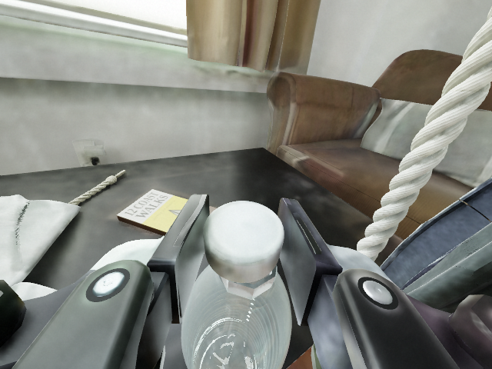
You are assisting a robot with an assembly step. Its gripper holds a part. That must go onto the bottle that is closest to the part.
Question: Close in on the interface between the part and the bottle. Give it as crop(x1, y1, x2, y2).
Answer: crop(160, 180, 290, 310)
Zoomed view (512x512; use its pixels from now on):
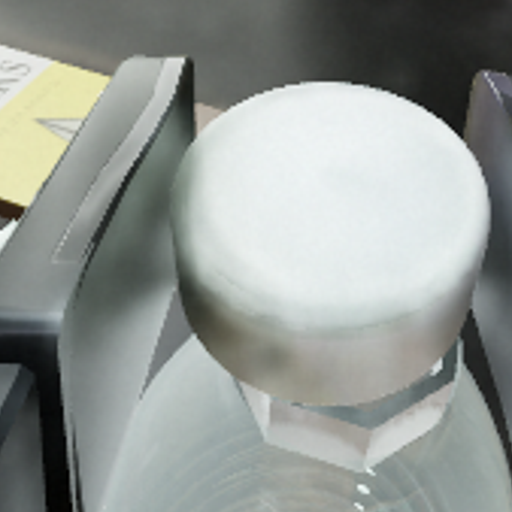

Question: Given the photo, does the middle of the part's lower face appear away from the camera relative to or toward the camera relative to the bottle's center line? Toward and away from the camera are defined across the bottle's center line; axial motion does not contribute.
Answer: Away

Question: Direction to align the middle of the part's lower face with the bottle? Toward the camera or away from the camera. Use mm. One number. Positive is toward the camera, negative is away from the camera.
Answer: 2
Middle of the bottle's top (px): (350, 302)
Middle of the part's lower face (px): (326, 257)
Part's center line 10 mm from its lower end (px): (330, 190)
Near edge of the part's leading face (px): (297, 405)
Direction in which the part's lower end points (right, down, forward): [-0.05, 0.83, 0.56]
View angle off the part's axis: 36°
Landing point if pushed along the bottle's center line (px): (323, 278)
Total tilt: 4°
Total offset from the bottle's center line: 4 mm
